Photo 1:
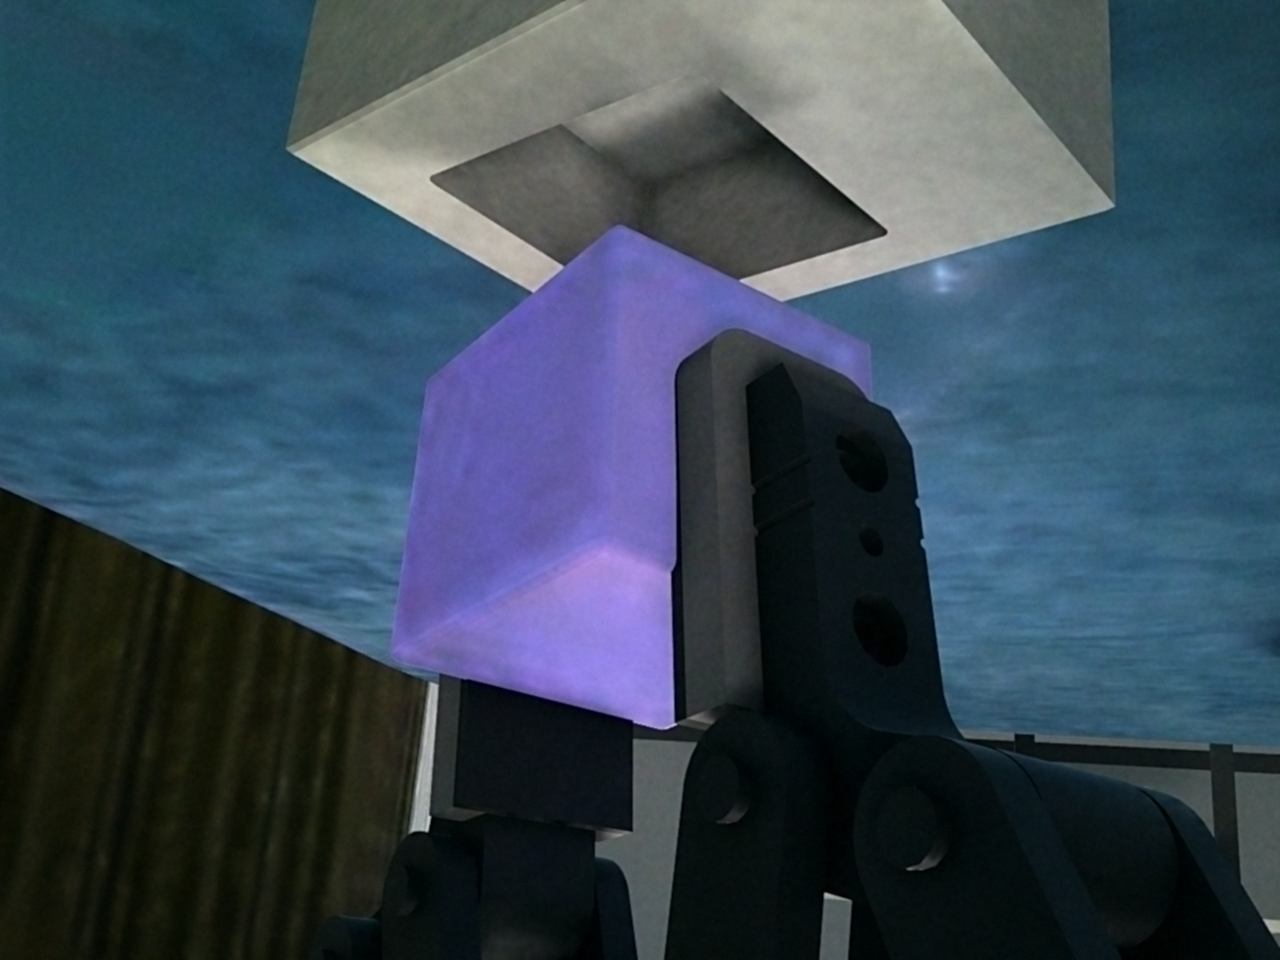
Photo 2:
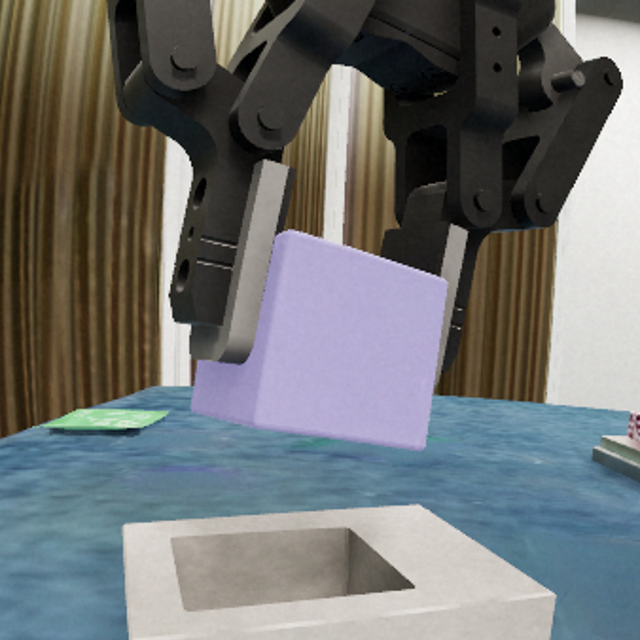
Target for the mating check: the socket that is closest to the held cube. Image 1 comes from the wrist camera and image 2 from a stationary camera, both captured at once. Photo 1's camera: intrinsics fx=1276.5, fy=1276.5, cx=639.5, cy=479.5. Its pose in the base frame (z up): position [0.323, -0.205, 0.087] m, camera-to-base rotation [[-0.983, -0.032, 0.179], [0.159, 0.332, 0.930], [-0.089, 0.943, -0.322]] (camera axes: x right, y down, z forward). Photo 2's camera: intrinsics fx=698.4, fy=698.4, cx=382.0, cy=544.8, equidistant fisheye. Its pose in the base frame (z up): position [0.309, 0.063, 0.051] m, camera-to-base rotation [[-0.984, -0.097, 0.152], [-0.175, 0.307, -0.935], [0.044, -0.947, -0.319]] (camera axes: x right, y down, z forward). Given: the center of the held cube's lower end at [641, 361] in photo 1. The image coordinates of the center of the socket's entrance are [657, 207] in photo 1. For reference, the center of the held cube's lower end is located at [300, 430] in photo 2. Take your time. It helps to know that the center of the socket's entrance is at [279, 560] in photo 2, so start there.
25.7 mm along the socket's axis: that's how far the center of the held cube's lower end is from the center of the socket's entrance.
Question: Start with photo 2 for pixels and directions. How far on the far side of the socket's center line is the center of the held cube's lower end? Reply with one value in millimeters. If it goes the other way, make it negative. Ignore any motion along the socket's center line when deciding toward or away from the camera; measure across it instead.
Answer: 8.1
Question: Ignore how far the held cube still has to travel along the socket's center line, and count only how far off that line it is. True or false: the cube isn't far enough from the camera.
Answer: False
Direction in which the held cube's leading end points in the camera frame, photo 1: [0.01, -0.88, 0.48]
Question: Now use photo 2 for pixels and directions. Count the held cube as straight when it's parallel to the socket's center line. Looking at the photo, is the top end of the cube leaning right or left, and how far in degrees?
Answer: Right, 8°
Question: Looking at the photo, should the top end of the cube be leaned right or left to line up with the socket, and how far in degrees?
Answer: Left, 8°
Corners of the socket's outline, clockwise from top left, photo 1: [422, 181], [690, 60], [891, 234], [635, 311]
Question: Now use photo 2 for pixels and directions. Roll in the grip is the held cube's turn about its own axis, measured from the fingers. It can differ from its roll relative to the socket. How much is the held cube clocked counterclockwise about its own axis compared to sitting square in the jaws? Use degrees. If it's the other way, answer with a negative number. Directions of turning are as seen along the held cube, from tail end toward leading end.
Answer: 1
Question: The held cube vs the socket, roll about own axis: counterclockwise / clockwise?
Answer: Counterclockwise
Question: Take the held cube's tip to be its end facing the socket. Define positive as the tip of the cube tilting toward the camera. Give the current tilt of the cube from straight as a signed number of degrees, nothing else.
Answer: 7
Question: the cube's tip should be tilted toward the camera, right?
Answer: no
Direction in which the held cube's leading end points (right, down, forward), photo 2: [-0.17, 0.97, 0.18]
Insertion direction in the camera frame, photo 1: [0.09, -0.94, 0.32]
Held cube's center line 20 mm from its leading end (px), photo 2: [317, 334]
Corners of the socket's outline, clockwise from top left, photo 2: [166, 537], [348, 524], [418, 588], [185, 612]
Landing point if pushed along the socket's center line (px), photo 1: [660, 168]
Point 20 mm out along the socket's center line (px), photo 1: [643, 349]
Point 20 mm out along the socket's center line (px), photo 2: [279, 465]
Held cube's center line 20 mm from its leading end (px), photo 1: [639, 517]
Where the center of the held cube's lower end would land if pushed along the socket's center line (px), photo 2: [299, 548]
